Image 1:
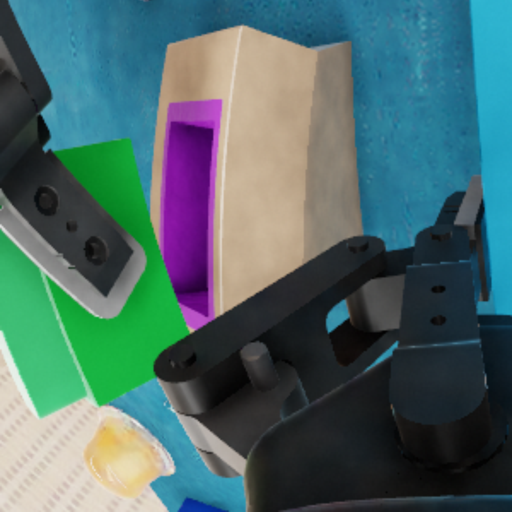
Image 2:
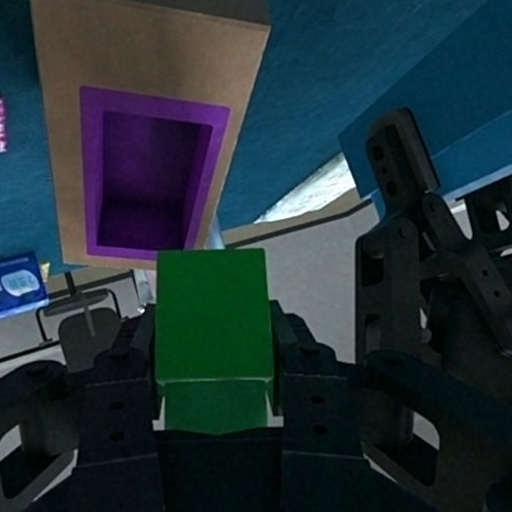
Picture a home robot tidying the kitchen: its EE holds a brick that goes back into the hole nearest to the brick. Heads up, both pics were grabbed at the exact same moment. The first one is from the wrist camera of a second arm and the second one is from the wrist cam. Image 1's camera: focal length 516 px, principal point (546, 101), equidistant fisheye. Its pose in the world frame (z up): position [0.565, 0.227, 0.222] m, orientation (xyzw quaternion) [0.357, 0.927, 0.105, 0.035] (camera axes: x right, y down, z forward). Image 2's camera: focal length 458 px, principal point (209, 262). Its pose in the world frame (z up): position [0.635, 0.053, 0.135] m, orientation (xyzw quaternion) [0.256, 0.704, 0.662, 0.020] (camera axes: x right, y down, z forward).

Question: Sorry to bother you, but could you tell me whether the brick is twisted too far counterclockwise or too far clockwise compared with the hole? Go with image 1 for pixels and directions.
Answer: Counterclockwise

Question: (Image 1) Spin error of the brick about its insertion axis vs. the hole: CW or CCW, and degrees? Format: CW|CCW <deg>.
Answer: CCW 12

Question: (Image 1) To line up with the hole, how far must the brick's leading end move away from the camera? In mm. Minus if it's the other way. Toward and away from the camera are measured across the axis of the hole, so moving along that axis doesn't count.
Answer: +23.0

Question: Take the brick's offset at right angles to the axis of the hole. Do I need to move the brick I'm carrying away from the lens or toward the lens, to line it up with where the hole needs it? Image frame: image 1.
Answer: I need to move it away from the lens.

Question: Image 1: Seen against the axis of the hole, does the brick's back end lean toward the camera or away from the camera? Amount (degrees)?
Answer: toward, 1°

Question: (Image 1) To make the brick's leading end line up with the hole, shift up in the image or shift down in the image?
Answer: up

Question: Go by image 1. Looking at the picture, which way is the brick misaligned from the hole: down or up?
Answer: Down

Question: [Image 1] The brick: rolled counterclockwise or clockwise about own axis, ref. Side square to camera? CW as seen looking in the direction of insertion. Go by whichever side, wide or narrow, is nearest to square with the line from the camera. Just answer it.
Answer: clockwise

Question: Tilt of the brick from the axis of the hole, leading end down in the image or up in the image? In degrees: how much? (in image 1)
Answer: up, 16°

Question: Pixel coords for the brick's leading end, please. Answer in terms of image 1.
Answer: (139, 251)

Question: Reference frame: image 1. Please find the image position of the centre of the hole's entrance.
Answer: (184, 214)

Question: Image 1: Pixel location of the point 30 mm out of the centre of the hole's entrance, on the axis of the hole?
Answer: (110, 210)

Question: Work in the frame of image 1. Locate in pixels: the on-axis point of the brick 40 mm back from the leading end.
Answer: (23, 291)

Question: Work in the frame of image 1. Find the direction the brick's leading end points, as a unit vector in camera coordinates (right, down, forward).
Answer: [0.32, -0.10, 0.94]

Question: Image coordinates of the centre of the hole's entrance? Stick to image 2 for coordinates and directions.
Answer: (146, 194)

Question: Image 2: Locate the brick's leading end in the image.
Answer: (211, 280)

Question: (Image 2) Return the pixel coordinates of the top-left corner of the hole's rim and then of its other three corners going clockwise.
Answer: (93, 108), (213, 125), (182, 253), (95, 245)

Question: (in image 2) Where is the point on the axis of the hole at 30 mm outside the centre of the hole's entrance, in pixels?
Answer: (141, 262)

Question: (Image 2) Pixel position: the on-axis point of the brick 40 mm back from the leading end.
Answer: (215, 401)

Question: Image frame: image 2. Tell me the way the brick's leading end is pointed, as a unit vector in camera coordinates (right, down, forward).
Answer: [-0.03, -0.94, 0.33]

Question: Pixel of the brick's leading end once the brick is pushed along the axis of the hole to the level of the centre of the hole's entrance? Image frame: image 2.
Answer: (209, 217)

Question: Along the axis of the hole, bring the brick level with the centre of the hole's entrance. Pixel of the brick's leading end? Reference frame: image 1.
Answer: (217, 250)

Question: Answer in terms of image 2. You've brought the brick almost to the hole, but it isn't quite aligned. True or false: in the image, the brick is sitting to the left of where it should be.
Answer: False

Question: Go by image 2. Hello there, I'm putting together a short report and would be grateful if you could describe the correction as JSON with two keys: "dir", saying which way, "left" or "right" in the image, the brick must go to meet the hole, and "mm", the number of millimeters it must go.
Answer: {"dir": "left", "mm": 23.2}
